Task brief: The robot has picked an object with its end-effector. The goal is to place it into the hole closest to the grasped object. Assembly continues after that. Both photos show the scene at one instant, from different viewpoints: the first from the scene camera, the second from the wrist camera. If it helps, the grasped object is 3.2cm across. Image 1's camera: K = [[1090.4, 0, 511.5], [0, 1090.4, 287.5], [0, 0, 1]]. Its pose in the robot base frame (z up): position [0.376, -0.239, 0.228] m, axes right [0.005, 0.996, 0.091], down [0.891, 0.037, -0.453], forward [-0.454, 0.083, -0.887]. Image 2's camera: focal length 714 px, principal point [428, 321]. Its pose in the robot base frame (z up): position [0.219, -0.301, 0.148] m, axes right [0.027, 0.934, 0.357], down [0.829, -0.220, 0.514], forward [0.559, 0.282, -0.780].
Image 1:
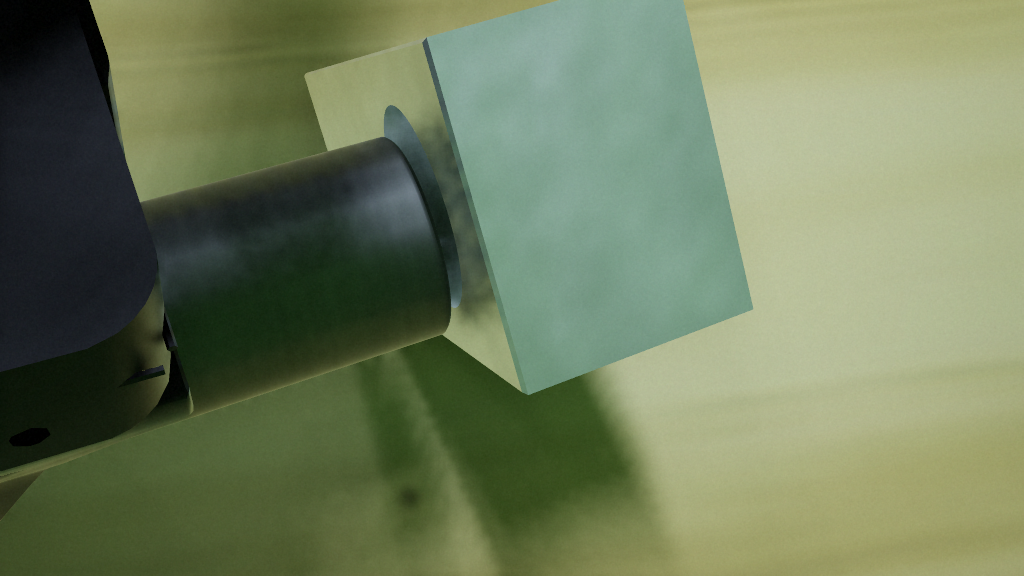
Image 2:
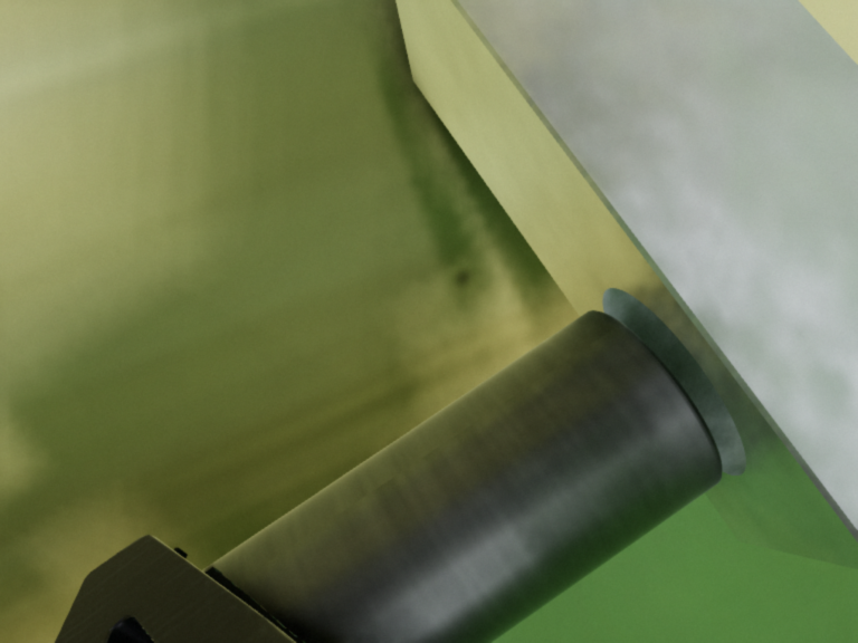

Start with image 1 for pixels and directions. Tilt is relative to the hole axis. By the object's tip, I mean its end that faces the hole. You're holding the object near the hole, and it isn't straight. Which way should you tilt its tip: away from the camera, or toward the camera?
toward
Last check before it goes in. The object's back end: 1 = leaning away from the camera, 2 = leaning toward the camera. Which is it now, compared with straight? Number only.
2
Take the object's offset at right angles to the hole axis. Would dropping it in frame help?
No
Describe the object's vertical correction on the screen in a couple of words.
Move it up
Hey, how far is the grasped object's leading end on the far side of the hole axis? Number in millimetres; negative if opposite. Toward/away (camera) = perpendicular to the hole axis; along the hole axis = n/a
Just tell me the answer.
0.3
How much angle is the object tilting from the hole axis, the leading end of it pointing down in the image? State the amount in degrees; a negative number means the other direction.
1.5
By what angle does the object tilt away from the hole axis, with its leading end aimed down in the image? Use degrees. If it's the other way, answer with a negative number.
1.5
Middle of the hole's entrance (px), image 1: [421, 207]
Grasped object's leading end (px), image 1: [413, 235]
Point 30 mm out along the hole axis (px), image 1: [232, 268]
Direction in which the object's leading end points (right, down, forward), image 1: [0.91, -0.30, 0.29]
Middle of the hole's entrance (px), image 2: [668, 380]
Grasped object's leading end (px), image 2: [650, 394]
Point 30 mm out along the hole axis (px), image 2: [499, 488]
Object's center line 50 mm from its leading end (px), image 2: [380, 579]
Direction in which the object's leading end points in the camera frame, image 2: [0.83, -0.55, 0.07]
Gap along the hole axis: 2.5 mm
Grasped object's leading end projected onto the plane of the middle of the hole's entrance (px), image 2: [663, 385]
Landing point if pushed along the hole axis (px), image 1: [428, 230]
